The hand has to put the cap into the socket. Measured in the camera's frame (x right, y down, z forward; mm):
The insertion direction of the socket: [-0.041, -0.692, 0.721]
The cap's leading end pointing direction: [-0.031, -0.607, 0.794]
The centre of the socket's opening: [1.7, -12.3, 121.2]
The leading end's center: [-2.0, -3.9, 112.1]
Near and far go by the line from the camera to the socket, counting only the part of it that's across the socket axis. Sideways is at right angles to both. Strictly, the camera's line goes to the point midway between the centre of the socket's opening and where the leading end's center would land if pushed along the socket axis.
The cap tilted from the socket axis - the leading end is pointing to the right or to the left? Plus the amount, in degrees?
0°
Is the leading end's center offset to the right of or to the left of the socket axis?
left
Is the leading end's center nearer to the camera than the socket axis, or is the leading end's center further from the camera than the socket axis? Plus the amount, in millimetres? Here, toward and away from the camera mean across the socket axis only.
0 mm
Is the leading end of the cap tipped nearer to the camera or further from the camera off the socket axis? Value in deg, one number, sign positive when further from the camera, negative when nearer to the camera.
7
